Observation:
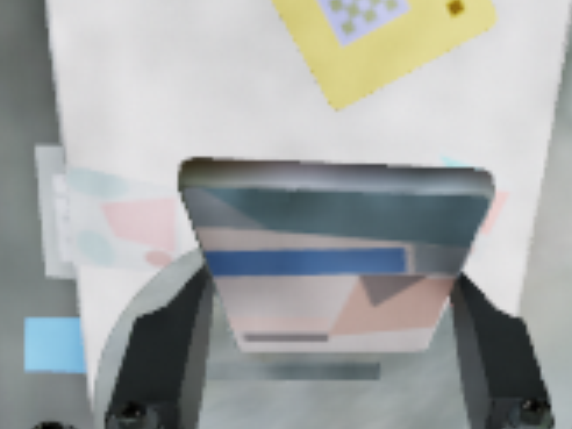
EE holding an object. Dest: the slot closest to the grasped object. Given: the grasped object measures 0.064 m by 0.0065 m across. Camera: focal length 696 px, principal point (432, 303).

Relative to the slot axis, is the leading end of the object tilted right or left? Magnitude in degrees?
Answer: 0°
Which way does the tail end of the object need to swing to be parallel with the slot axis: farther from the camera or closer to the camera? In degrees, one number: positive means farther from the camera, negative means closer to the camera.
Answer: 10
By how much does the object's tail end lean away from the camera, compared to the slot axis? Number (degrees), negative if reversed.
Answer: -10
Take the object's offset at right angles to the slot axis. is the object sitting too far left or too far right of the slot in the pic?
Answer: too far right
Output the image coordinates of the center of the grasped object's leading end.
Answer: (333, 343)
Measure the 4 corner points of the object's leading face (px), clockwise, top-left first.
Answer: (240, 333), (423, 334), (423, 352), (239, 352)
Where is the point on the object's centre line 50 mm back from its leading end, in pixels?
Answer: (336, 286)
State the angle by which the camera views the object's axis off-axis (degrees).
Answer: 18°
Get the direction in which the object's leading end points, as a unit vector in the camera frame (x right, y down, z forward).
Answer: [-0.15, 0.36, 0.92]
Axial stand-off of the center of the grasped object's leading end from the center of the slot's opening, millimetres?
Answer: Hard to tell at this size: about 14 to 41 mm. A closer look would settle it.
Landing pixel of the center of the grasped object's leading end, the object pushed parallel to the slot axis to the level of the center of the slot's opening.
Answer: (333, 372)
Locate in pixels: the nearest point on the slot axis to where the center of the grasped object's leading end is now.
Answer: (288, 341)
